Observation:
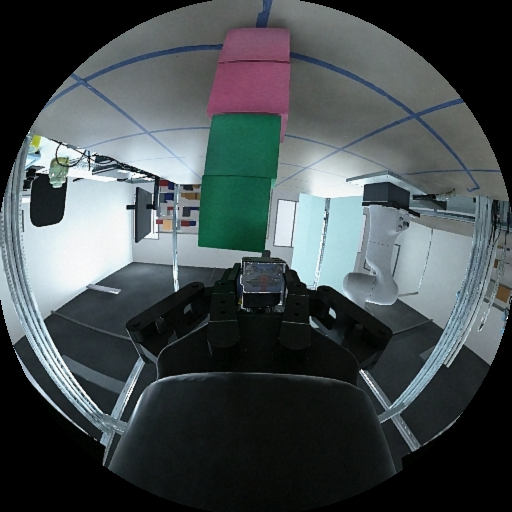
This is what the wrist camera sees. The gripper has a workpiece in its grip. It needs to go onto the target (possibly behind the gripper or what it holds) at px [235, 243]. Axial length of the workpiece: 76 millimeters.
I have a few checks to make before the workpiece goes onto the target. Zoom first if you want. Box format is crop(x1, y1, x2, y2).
crop(130, 130, 350, 350)
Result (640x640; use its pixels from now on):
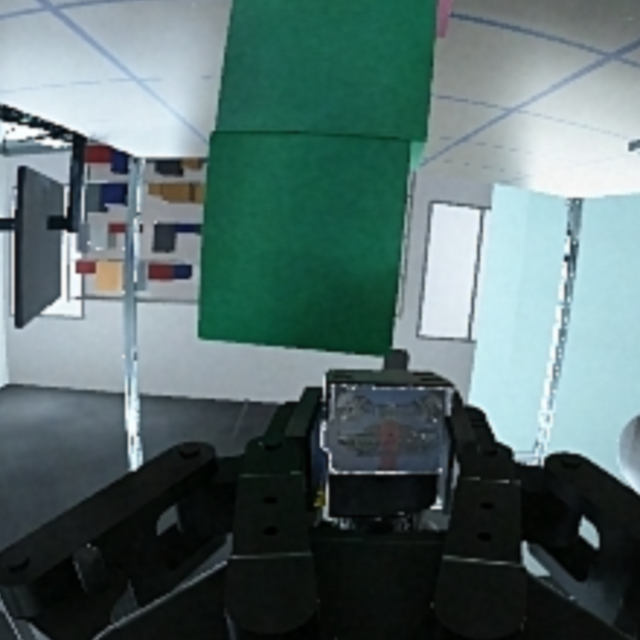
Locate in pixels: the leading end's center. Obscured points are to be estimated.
(386, 375)
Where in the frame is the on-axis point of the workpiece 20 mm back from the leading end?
(383, 444)
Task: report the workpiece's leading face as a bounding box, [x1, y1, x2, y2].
[323, 368, 459, 384]
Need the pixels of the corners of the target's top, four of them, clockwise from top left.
(195, 340), (250, 312), (393, 325), (392, 358)
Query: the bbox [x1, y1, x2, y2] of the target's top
[195, 312, 393, 358]
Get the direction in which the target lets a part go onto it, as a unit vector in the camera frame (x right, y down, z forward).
[0.09, -0.97, -0.24]
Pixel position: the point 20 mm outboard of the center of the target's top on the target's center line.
(304, 399)
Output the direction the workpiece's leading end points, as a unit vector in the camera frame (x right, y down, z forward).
[0.04, -0.99, -0.12]
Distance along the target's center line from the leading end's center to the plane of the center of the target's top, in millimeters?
10.6 mm
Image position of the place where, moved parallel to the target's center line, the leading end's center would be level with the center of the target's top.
(390, 338)
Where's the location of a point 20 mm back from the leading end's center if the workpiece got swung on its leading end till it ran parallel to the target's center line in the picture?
(379, 441)
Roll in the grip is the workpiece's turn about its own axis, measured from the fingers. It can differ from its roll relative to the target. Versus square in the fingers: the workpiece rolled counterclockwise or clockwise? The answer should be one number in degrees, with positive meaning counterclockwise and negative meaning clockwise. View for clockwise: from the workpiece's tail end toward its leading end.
-7
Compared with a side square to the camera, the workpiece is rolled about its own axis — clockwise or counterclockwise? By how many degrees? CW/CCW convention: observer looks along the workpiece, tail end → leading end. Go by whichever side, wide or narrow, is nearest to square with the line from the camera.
clockwise, 8 degrees
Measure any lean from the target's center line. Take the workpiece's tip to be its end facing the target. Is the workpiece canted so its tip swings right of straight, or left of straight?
Left
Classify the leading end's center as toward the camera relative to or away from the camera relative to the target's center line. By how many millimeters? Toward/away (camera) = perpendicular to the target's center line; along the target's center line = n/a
Unclear from this view: probably between 7.0 mm toward and 11.0 mm away. A closer look or another angle would help.
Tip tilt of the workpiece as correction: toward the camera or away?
As correction, the tip should be tilted 7° toward the camera.
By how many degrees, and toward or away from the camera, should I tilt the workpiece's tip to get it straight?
7 degrees, toward the camera.
